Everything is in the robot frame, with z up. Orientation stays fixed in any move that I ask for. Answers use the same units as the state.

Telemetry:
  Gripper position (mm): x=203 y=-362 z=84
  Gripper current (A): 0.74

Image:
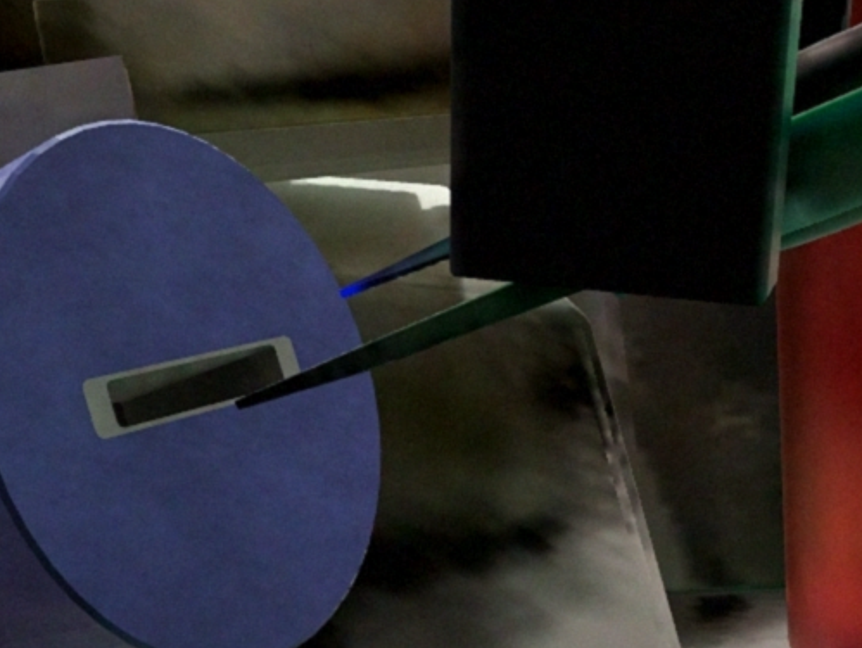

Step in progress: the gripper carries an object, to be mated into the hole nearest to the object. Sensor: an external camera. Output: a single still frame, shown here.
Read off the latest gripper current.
0.74 A
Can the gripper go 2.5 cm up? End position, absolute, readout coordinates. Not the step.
x=203 y=-362 z=109
